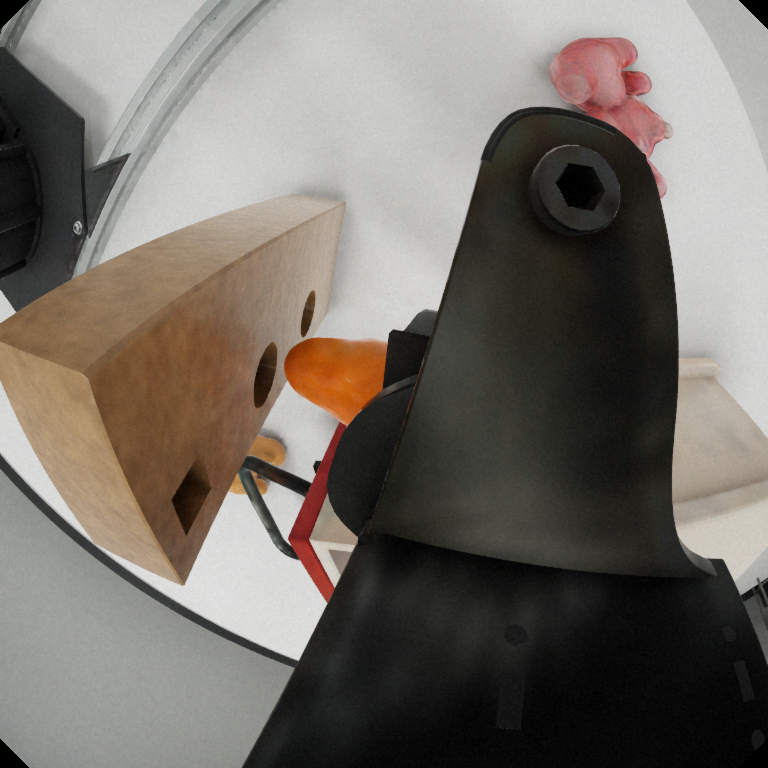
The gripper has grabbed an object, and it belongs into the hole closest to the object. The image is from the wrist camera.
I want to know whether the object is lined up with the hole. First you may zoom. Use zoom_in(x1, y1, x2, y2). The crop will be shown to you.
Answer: zoom_in(190, 240, 400, 450)
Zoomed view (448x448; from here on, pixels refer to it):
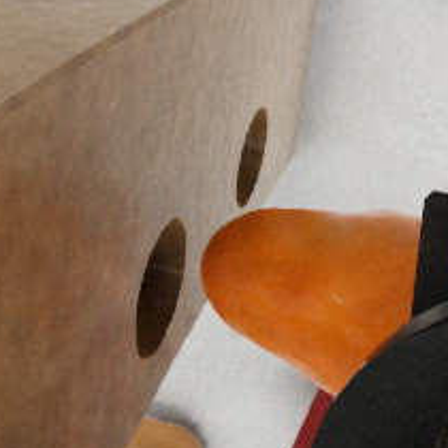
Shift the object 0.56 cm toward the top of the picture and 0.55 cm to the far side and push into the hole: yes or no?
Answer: No. That move goes the wrong way. Swing the object's back end 5.0 degrees toward the top of the picture and 8.6 degrees to the far side, pivoting on its leading end. Move the object 0.56 cm toward the bottom of the picture and 0.55 cm to the far side. Then guide it straight in.
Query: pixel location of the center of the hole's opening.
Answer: (161, 288)
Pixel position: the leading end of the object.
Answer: (206, 254)
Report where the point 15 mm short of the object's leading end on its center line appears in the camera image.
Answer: (316, 290)
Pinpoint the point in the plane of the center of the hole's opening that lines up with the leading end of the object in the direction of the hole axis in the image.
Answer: (159, 243)
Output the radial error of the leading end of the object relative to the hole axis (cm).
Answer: 0.78
